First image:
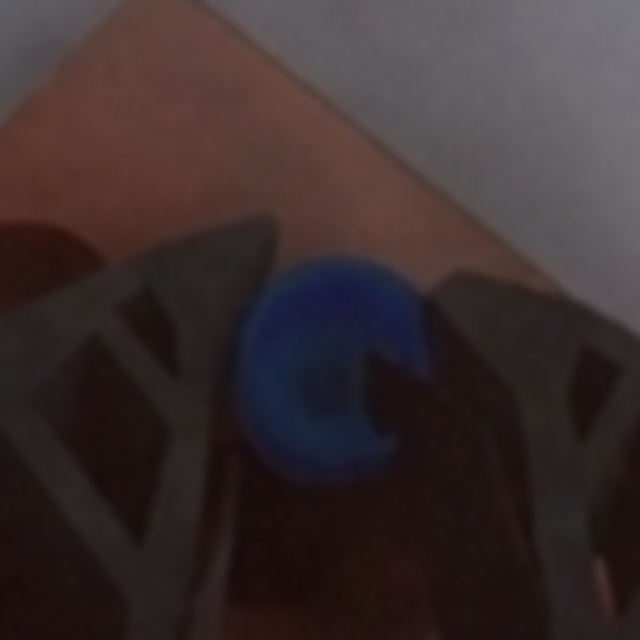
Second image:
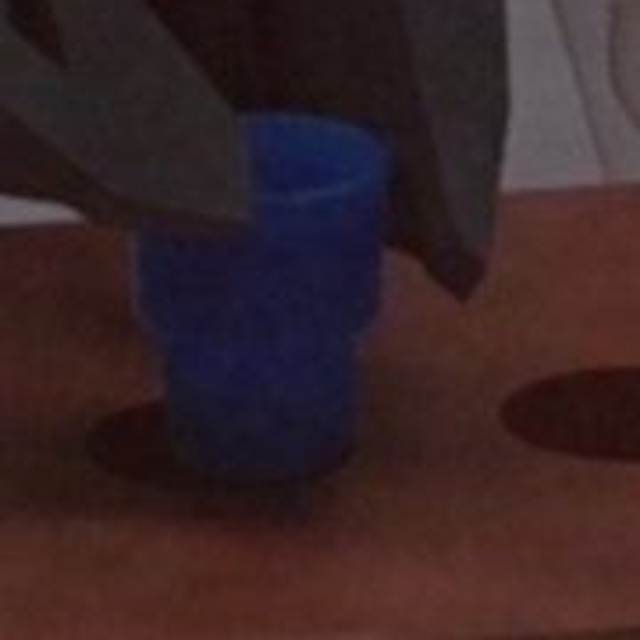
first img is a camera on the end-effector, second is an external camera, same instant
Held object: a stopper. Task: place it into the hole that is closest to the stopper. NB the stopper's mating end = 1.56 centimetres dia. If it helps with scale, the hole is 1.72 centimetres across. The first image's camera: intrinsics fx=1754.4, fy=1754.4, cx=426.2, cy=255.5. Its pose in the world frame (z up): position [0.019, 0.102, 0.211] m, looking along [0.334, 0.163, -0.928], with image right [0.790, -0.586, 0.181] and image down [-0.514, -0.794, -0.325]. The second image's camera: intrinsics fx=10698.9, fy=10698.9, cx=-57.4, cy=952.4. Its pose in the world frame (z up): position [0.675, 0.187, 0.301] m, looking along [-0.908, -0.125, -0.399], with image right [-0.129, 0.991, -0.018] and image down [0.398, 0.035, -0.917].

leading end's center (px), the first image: [312, 420]
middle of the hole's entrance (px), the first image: [259, 506]
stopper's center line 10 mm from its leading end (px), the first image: [328, 390]
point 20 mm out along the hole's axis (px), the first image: [283, 455]
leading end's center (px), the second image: [260, 453]
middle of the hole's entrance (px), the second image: [220, 442]
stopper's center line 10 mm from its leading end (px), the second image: [259, 302]
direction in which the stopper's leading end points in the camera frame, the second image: [0.02, 0.91, 0.41]
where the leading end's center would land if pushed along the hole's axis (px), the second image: [260, 487]
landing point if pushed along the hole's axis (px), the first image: [309, 426]

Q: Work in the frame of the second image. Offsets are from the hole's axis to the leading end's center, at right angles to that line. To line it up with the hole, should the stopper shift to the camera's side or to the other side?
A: the other side

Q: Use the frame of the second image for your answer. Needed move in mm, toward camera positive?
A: -8 mm

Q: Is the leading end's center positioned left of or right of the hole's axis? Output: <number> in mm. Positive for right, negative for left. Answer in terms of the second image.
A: 2

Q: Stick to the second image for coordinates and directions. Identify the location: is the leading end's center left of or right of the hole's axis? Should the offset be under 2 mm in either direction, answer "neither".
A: right
